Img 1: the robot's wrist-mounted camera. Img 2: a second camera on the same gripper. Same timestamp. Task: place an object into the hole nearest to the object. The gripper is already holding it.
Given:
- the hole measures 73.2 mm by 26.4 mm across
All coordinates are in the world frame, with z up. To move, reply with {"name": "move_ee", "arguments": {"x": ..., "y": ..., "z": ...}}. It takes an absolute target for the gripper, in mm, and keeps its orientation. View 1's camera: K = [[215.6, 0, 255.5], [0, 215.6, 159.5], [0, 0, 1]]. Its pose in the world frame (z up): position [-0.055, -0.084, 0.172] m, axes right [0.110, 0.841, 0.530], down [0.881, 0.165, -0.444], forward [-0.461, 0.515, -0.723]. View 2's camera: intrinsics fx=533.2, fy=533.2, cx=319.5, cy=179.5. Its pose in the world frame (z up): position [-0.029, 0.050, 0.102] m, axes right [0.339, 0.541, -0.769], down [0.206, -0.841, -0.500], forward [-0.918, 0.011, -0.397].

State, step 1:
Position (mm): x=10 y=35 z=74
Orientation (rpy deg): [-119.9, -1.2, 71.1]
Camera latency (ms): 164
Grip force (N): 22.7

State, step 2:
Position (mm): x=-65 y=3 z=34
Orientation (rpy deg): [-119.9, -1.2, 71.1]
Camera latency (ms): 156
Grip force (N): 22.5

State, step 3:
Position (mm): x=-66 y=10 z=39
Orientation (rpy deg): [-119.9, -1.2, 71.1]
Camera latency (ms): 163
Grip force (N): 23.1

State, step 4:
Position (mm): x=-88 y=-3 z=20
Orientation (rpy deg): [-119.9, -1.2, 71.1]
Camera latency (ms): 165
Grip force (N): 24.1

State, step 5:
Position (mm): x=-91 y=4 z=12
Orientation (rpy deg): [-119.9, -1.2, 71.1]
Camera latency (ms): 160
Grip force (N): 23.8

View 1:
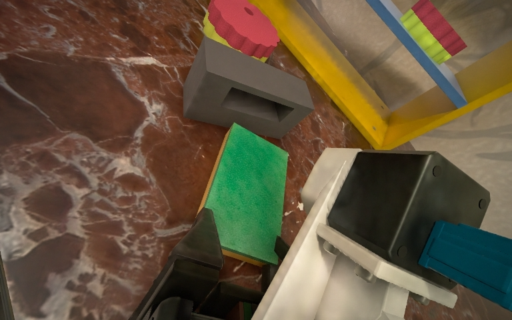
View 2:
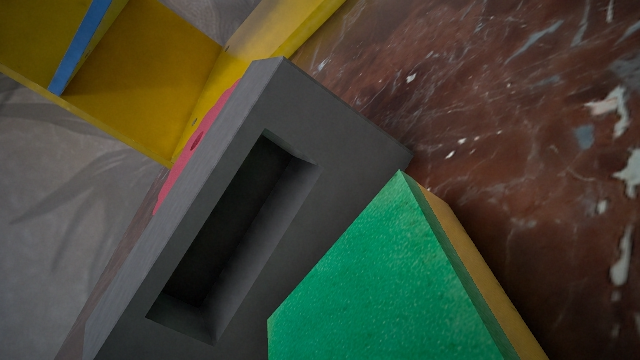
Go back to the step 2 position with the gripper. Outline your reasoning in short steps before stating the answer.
Now at x=-91 y=4 z=12
Move by x=26 y=-1 z=22
x: -91 + 26 = -65
y: 4 - 1 = 3
z: 12 + 22 = 34
Final answer: {"name": "move_ee", "arguments": {"x": -65, "y": 3, "z": 34}}
